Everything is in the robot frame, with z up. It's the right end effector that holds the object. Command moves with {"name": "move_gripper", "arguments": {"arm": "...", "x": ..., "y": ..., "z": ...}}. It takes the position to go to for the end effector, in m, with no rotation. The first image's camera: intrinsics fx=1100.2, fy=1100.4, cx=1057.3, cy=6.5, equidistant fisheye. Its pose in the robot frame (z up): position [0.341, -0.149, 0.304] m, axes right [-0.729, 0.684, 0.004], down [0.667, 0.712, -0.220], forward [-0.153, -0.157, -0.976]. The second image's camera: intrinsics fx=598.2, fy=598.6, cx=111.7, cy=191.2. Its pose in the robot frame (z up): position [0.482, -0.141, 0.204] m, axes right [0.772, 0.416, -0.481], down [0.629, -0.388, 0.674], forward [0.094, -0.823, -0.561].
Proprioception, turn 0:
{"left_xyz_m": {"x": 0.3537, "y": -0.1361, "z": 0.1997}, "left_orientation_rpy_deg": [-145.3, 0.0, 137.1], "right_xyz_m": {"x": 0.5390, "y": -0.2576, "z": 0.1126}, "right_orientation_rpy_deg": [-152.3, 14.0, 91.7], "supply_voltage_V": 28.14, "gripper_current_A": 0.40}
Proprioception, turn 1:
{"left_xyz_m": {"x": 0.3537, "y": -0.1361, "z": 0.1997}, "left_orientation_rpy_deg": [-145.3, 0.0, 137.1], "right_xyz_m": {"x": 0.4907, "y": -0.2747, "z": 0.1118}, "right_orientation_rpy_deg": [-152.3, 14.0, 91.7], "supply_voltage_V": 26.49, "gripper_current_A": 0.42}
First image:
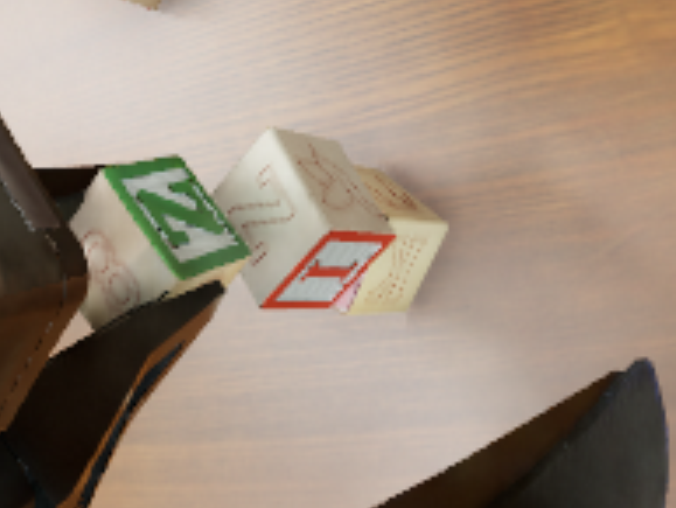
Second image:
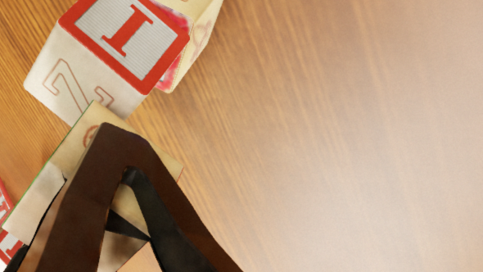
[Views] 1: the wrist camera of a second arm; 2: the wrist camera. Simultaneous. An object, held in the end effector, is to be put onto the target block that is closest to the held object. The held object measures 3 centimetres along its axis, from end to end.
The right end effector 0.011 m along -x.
{"name": "move_gripper", "arguments": {"arm": "right", "x": 0.4797, "y": -0.2747, "z": 0.1118}}
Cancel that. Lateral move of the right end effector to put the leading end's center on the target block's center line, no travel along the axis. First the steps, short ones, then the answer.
Now at {"x": 0.4907, "y": -0.2747, "z": 0.1118}
Move by {"x": -0.0200, "y": 0.0074, "z": 0.0000}
x: 0.4907 - 0.0200 = 0.4707
y: -0.2747 + 0.0074 = -0.2673
z: 0.1118 + 0.0000 = 0.1118
Final answer: {"name": "move_gripper", "arguments": {"arm": "right", "x": 0.4707, "y": -0.2673, "z": 0.1118}}
